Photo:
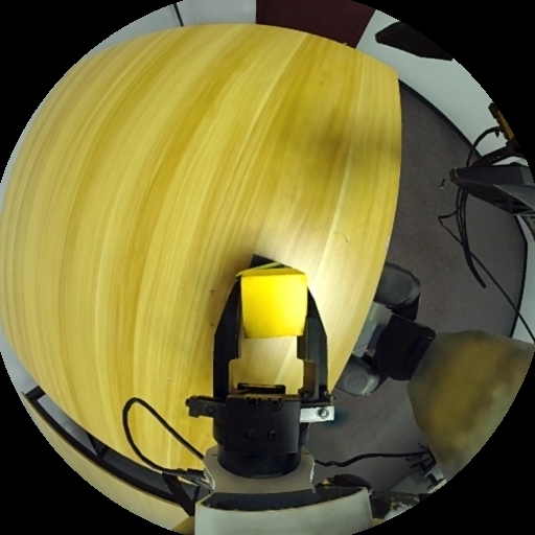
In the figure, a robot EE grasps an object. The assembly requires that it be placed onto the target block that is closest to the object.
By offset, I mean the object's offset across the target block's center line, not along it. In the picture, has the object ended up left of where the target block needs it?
No
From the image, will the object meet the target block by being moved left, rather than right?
Yes
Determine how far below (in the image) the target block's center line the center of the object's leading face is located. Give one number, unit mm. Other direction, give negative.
-0.6
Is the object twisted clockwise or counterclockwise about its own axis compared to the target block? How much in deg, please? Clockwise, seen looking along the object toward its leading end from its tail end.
clockwise, 13 deg
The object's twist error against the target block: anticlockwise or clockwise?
The twist error is clockwise.
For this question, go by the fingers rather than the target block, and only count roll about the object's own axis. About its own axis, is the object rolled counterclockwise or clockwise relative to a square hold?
counterclockwise
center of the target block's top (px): (265, 294)
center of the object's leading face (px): (271, 293)
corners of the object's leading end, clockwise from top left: (245, 269), (294, 267), (295, 315), (248, 318)
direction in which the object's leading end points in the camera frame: [-0.04, -0.07, 1.00]
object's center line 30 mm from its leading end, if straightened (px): (274, 302)
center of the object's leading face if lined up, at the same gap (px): (265, 294)
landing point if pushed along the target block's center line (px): (271, 293)
